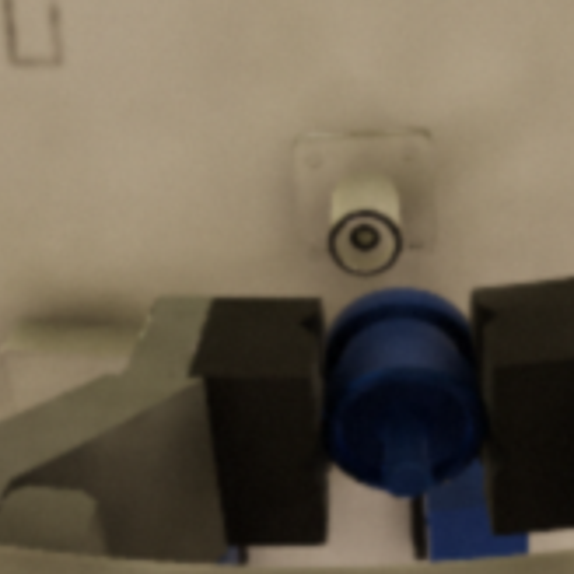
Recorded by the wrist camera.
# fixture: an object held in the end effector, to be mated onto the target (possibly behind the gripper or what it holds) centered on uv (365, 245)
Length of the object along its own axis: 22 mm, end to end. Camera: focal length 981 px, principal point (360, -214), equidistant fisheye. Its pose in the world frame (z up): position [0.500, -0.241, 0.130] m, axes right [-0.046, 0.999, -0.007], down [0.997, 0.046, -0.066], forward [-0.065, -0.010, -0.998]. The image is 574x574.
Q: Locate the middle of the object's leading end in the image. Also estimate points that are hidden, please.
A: (399, 350)

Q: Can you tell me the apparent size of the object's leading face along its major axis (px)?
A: 154 px

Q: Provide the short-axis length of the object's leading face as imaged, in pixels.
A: 126 px

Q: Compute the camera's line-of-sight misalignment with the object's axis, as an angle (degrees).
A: 29 deg

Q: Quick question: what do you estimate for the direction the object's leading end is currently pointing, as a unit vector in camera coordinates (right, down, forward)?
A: [0.01, 0.06, 1.00]

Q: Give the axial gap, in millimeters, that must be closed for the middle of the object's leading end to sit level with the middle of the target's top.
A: 20.2 mm

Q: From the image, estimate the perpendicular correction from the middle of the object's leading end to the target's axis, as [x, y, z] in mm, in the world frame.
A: [-2.8, -3.4, 0.0]

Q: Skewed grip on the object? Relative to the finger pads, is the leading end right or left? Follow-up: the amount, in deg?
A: 0 deg

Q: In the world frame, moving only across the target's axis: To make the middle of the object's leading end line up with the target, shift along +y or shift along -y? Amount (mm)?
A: -y, 3.4 mm

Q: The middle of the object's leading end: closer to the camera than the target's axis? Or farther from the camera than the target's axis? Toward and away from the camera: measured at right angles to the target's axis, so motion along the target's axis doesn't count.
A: farther

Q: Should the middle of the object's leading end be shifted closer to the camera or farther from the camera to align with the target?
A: closer

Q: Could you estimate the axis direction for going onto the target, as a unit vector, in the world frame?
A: [0.00, 0.00, -1.00]

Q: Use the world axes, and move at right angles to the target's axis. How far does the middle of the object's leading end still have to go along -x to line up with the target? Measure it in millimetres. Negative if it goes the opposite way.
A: 2.8

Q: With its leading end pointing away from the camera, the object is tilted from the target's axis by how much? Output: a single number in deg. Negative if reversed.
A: 0

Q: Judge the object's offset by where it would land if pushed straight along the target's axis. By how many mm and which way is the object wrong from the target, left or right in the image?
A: 3.2 mm right

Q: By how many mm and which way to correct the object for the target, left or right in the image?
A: 3.2 mm left
